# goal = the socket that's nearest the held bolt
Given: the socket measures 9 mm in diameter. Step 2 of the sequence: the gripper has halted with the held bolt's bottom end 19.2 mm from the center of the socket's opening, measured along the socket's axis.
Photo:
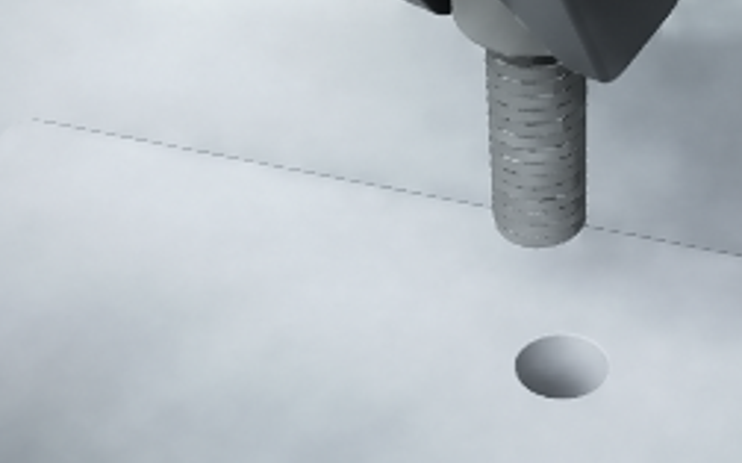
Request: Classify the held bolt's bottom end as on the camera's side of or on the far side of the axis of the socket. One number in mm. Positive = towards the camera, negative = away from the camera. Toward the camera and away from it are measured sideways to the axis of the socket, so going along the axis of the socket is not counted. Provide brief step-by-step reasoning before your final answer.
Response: Leading end at [539, 218], socket at [561, 364]
Gap along the axis ≈ 19.2 mm
Pushed straight in, it lands at [539, 375]
Its miss has a component of 10.6 px towards the camera
Scale that way ≈ 7.11 px/mm
Offset = 10.6 / 7.11 = 1.5 mm
So: 1.5

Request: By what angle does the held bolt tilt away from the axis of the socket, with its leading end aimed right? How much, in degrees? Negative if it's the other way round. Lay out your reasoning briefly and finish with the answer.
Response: Leading end at [539, 218]
10 mm back along its center line: [537, 123]
If it were straight, that would be at [539, 122]
The difference has a component of 1.9 px left
At about 12.05 px/mm, that's 1.9 / 12.05 = 0.2 mm
Its upper end leans asin(0.2 / 10) = 1° that way, so its leading end points right
So: 1
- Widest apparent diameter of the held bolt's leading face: 93 px
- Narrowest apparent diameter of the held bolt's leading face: 58 px
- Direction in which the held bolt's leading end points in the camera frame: [0.00, 0.73, 0.68]
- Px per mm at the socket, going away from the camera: 7.1
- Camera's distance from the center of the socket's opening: 13.6 cm
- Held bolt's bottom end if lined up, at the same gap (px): [564, 208]
